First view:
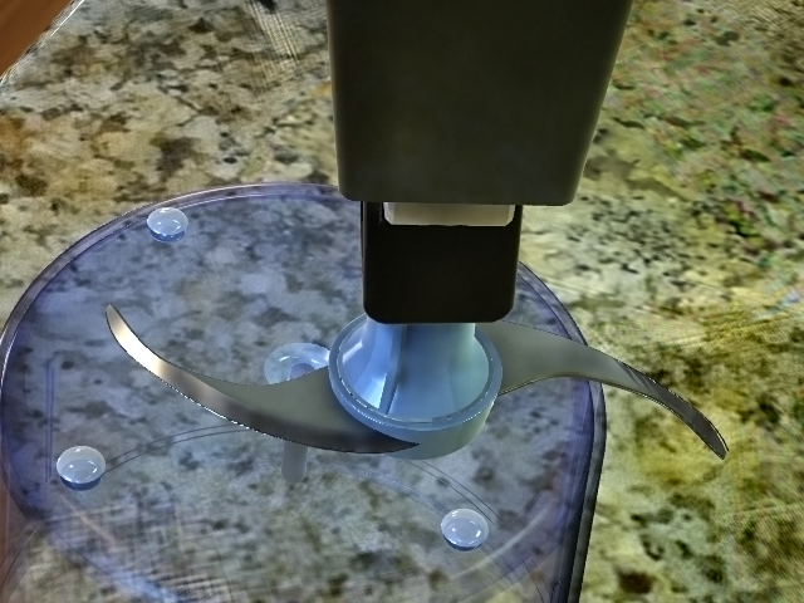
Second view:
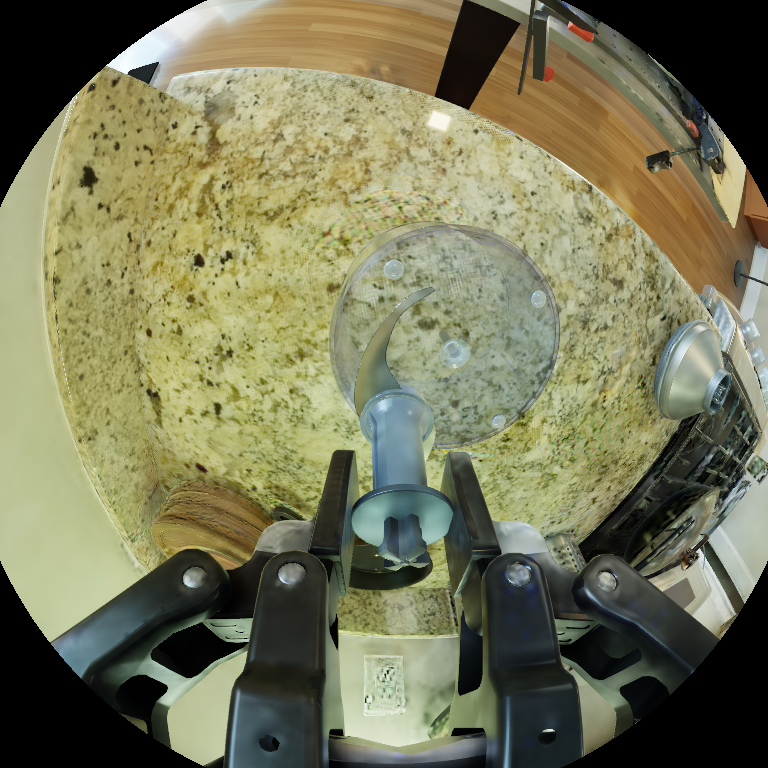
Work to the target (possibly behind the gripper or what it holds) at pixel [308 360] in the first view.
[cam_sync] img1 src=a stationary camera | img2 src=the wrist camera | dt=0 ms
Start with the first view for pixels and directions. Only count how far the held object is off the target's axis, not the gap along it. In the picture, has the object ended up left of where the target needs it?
No
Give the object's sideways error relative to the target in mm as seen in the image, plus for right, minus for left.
+18.9 mm
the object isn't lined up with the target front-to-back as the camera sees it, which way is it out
forward, toward the camera
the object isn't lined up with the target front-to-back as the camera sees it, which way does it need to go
back, away from the camera
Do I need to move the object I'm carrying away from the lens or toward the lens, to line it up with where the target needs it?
I need to move it away from the lens.
